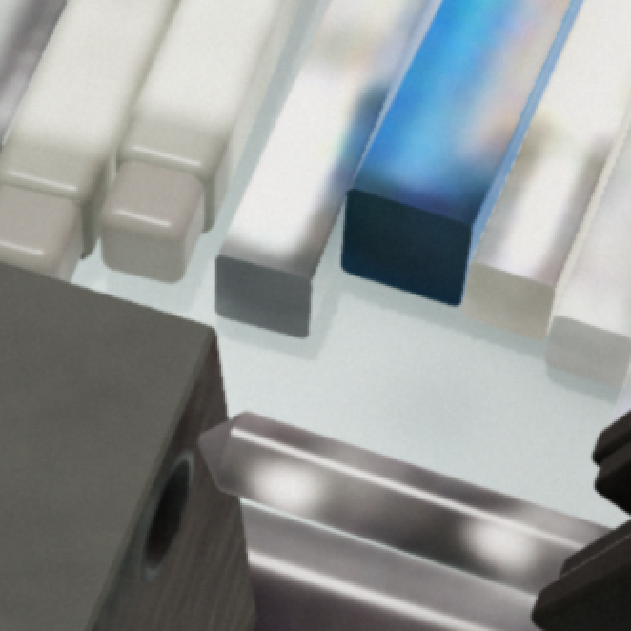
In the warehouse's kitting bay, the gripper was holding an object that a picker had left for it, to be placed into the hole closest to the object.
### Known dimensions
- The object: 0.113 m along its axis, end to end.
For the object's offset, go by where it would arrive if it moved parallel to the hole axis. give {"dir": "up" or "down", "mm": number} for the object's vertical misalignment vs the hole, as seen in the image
{"dir": "up", "mm": 8}
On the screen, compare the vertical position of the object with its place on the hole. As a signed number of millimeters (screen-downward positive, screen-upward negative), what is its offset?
-8 mm
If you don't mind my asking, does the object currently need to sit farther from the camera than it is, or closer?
farther
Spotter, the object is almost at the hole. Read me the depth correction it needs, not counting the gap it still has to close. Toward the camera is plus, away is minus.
-6 mm
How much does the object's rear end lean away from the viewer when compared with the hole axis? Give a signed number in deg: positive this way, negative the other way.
-1
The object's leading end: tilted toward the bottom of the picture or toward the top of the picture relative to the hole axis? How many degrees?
1° up
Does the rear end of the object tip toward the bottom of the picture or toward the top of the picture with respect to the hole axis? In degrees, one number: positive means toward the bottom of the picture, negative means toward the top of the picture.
1
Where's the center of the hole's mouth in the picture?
(168, 515)
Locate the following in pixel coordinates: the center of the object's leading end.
(199, 439)
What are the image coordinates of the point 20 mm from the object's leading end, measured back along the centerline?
(400, 505)
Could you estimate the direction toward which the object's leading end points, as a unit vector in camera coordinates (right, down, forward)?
[-0.95, -0.31, 0.06]
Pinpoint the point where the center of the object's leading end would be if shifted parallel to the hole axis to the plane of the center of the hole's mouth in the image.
(180, 433)
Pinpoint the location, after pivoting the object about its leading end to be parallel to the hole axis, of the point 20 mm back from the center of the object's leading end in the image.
(401, 501)
